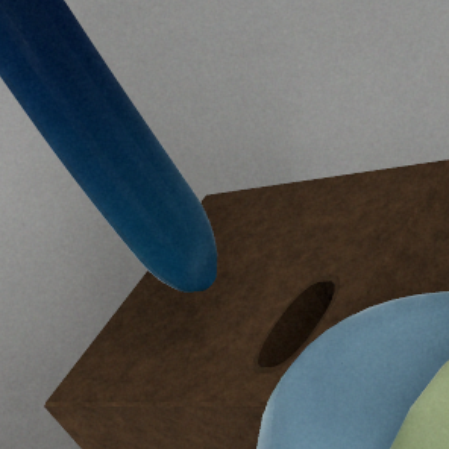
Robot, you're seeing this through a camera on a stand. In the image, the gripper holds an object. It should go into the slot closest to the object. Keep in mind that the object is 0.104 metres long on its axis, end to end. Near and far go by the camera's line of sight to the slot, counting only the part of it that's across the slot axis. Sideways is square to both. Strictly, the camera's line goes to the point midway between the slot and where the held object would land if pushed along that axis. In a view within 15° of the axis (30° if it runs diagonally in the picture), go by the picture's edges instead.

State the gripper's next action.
Move the object 6.4 mm to the right. Then slide it straight in.
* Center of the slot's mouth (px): (296, 323)
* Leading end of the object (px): (207, 283)
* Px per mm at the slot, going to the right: 7.8
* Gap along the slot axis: 11.1 mm
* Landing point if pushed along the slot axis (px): (254, 349)
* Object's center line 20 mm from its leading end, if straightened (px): (111, 143)
